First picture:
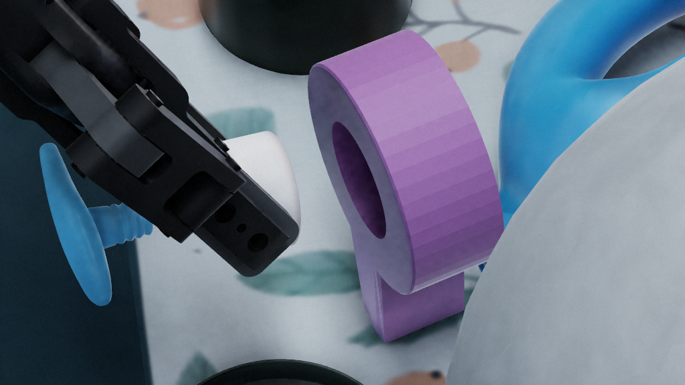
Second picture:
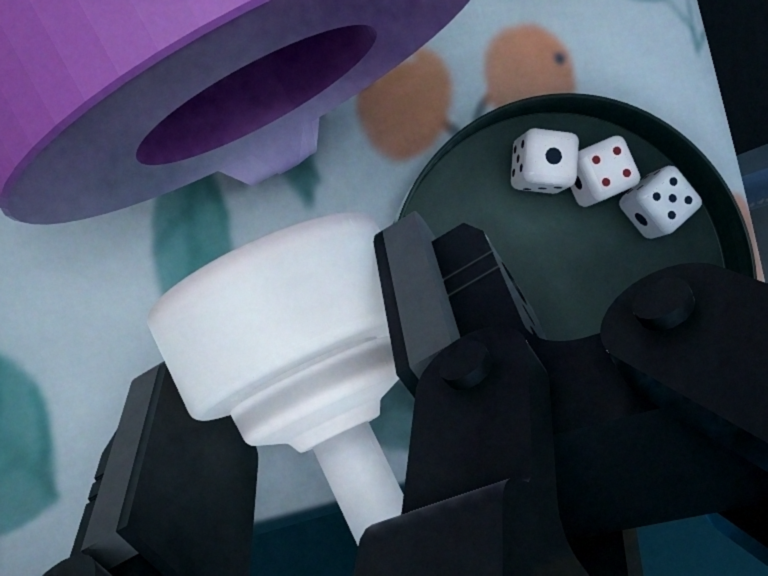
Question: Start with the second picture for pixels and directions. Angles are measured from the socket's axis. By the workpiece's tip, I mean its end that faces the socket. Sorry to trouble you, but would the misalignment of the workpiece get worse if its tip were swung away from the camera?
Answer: Yes
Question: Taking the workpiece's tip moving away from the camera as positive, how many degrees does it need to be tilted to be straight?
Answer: -11°
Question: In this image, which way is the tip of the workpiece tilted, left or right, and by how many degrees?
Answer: Right, 3 degrees
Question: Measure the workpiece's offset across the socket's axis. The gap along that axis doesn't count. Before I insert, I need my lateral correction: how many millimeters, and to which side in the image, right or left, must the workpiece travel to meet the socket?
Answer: 11.2 mm, right
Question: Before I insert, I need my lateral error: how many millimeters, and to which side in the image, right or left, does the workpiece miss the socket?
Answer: 11.2 mm, left
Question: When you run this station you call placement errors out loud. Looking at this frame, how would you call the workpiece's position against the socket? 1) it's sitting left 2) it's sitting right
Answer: 1
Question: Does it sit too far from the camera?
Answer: Yes.
